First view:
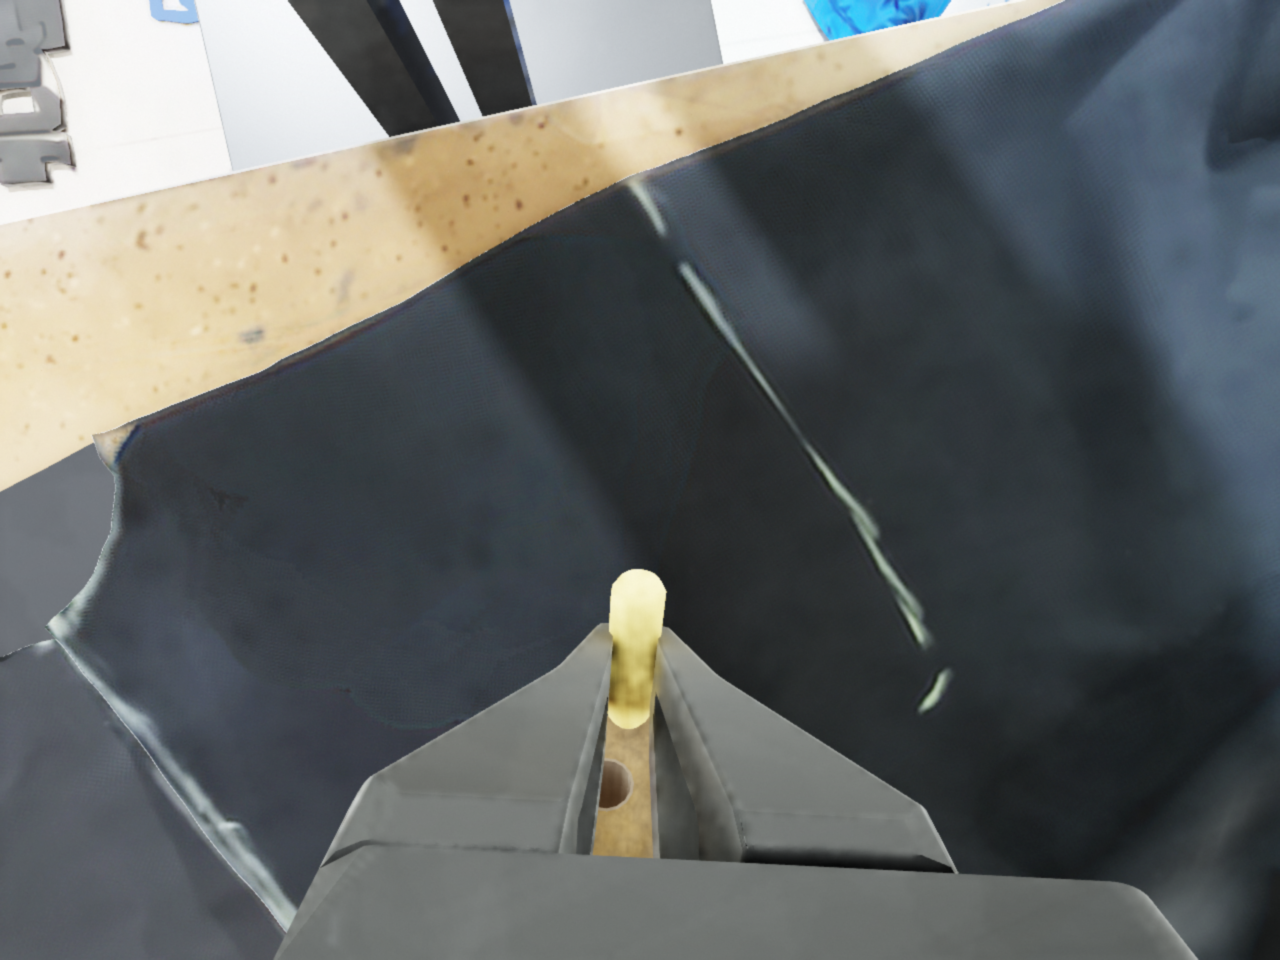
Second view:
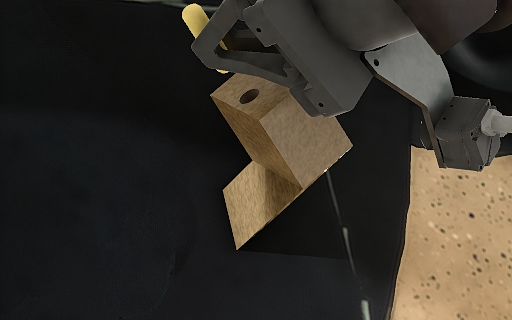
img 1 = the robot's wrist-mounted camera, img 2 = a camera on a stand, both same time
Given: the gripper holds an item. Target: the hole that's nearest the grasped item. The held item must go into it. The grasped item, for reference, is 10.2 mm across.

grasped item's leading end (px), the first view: (627, 716)
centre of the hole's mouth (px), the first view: (605, 783)
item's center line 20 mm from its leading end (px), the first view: (633, 652)
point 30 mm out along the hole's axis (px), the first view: (609, 693)
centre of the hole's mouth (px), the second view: (249, 96)
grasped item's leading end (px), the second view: (228, 69)
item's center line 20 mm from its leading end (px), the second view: (208, 38)
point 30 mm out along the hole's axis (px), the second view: (219, 49)
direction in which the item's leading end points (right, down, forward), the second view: [0.48, 0.73, 0.49]
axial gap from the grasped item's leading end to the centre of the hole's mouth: 14.6 mm
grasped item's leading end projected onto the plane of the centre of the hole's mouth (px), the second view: (242, 91)
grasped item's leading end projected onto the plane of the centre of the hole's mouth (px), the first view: (625, 757)

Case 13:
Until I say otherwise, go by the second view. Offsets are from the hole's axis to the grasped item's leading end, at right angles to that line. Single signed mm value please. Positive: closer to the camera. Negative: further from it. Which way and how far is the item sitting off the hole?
-7.5

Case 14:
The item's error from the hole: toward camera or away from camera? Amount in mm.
Away from camera, 7.5 mm.

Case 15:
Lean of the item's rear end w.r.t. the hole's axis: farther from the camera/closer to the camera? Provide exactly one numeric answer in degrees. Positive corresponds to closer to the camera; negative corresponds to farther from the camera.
-0.7

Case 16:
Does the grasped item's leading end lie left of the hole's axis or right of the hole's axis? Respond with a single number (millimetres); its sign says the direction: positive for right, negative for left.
-1.6

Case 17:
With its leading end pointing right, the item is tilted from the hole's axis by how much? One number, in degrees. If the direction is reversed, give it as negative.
-0.3
